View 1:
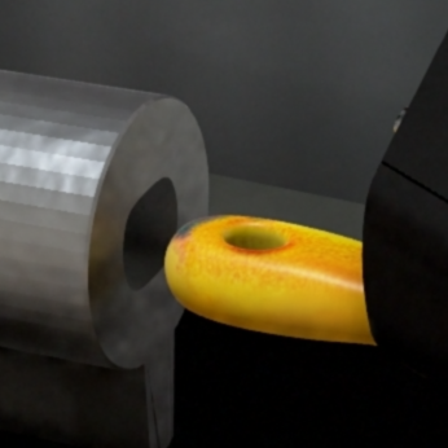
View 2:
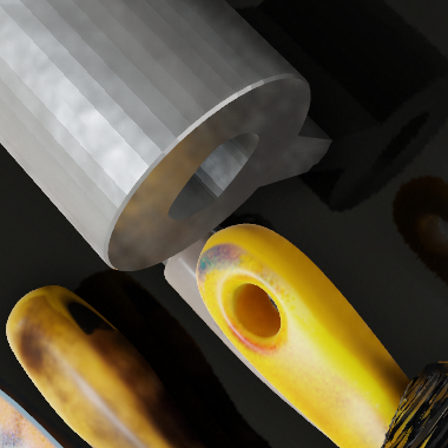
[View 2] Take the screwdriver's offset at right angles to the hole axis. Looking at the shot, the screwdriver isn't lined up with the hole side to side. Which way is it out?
Left
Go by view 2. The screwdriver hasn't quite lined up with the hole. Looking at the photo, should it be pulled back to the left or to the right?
It should be pulled back to the right.
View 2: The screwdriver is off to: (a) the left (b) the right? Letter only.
a
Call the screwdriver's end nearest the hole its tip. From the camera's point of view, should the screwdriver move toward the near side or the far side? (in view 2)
Toward the near side.
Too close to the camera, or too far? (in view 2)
Too far.
